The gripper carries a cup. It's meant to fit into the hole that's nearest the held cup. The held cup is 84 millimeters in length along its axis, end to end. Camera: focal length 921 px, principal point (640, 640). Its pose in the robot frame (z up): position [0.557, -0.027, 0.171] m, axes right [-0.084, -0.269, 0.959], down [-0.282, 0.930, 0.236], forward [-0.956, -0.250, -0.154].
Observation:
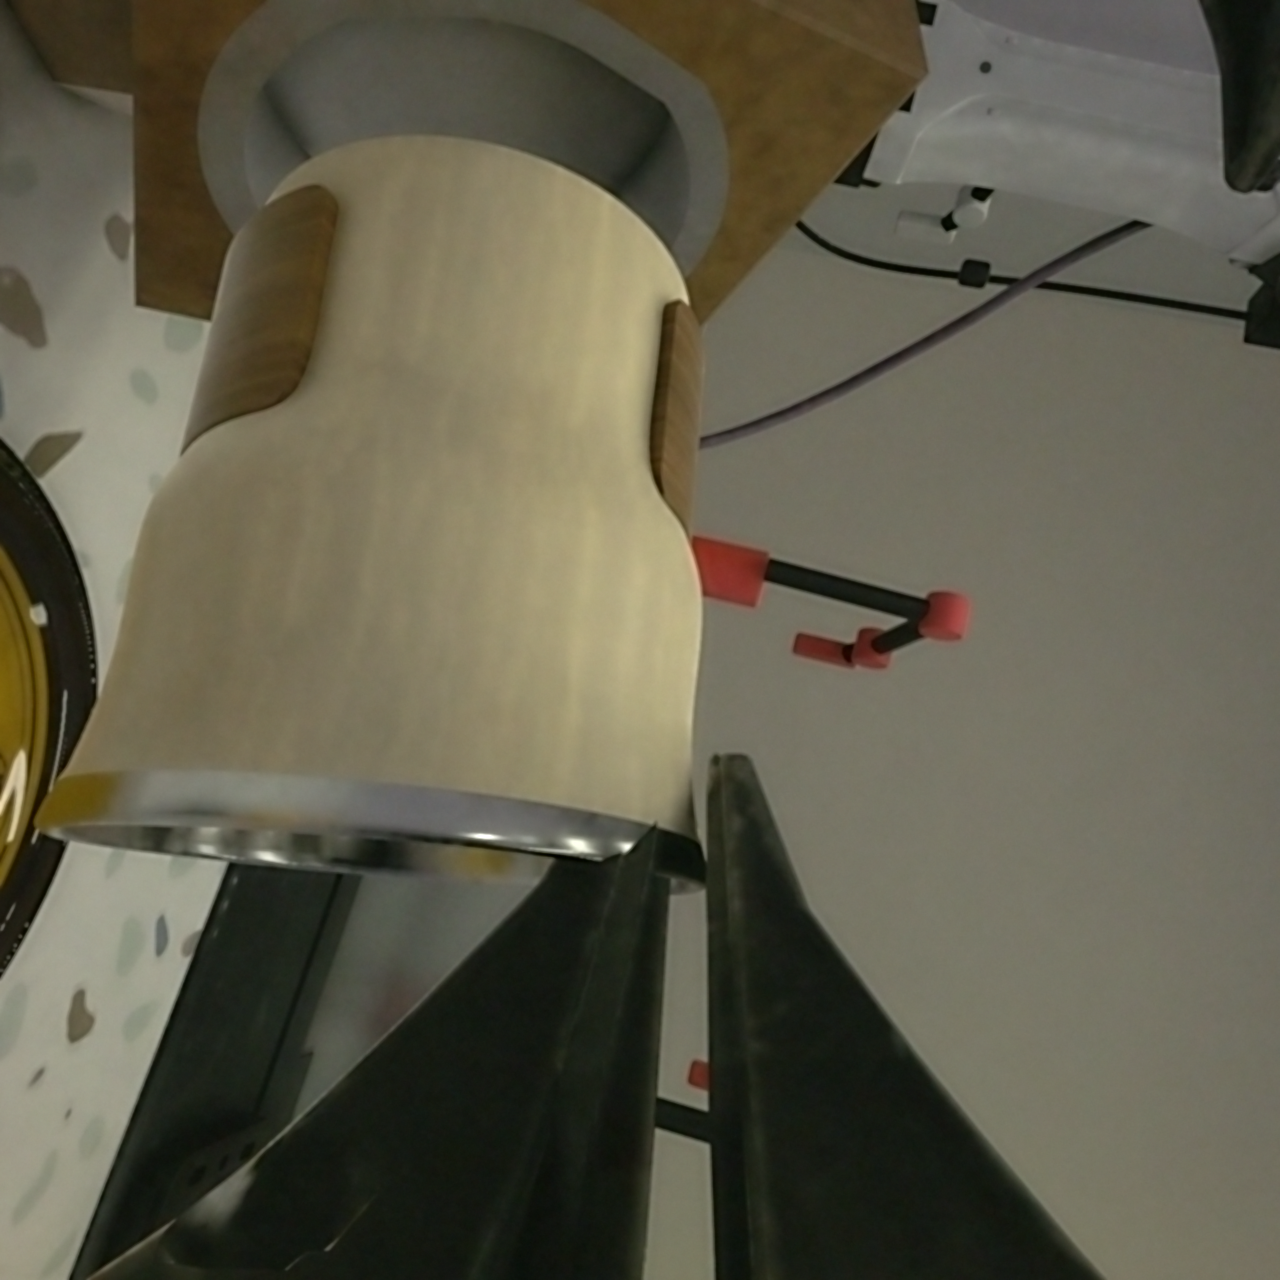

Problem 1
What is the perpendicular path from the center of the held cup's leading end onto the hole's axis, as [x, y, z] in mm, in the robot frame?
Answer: [-4.8, 0.5, -1.3]
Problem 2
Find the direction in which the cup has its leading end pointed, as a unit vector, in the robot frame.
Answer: [-0.03, -0.98, -0.20]
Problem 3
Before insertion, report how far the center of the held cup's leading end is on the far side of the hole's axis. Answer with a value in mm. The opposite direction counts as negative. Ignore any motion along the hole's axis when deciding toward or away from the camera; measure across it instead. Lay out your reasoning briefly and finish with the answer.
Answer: Leading end at (480, 303), hole at (476, 203)
Gap along the axis ≈ 23.1 mm
Pushed straight in, it lands at (478, 180)
Its miss has a component of 23.2 px towards the camera
Scale that way ≈ 4.65 px/mm
Offset = 23.2 / 4.65 = 5.0 mm
Final answer: -5.0
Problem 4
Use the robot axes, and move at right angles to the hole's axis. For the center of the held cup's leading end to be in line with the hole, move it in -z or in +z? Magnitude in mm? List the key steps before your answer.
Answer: Move right ≈ -0.3 mm, along [-0.23, -0.33, 0.92]
Move away from the camera ≈ 5.0 mm, along [-0.97, 0.08, -0.22]
z: -0.3 × 0.92 + 5.0 × -0.22 = -1.4 mm
Final answer: -z, 1.4 mm
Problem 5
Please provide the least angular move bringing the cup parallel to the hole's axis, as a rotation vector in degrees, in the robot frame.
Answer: [8, -1, 2]
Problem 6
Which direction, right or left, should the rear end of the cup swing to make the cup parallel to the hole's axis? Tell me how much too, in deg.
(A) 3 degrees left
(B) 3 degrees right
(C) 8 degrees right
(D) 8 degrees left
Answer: C
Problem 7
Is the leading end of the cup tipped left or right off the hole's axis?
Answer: Right
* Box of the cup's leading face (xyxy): [259, 127, 690, 416]
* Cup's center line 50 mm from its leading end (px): (434, 610)
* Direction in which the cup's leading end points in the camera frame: [0.07, -0.95, 0.31]
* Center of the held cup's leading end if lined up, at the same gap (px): (479, 323)
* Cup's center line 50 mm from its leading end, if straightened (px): (488, 613)
